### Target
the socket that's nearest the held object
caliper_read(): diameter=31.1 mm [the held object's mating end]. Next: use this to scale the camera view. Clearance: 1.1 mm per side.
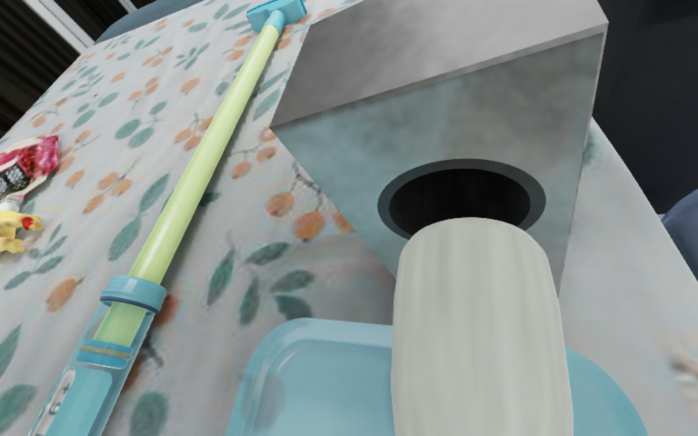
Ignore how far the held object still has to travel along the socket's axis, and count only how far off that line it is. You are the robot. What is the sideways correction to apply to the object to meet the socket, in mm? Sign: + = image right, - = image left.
-2.5 mm
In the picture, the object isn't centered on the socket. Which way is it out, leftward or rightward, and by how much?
Rightward, 2.5 mm
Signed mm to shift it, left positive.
2.5 mm
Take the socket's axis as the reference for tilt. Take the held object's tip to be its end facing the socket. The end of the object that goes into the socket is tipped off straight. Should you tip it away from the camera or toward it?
toward
